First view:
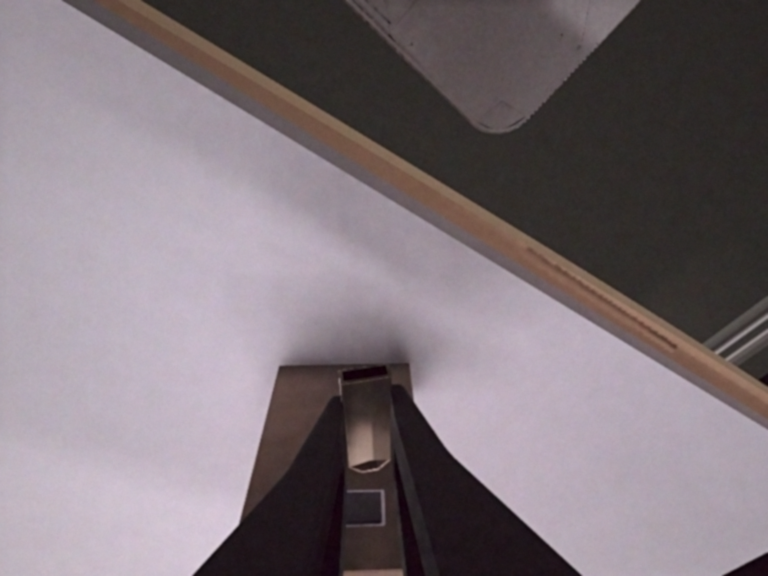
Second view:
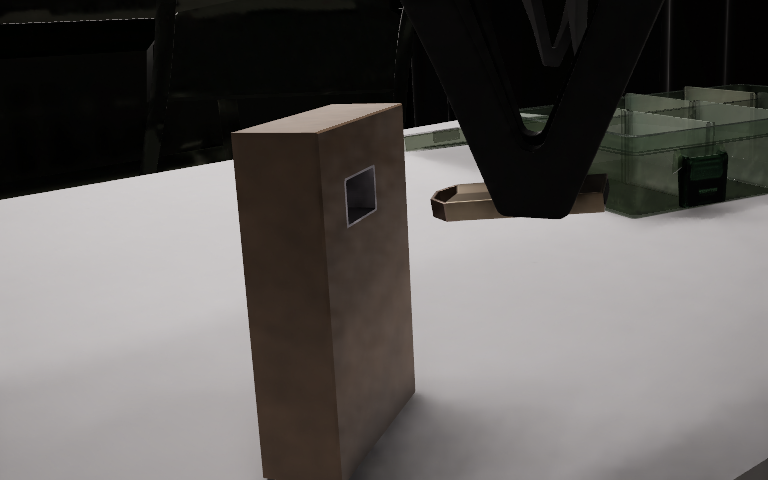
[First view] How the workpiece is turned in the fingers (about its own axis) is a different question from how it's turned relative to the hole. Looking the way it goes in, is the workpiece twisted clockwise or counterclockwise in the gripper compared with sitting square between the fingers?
It's twisted counterclockwise in the gripper.

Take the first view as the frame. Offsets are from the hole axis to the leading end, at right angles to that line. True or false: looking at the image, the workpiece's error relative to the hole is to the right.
True

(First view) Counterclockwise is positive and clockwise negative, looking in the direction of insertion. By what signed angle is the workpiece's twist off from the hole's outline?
+9°

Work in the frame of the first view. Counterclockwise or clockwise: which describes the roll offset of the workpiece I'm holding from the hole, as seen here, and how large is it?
Counterclockwise, 9°.

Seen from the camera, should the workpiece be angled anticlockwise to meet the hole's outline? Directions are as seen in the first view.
No

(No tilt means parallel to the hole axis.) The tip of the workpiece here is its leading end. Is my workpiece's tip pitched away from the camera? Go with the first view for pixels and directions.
Yes.
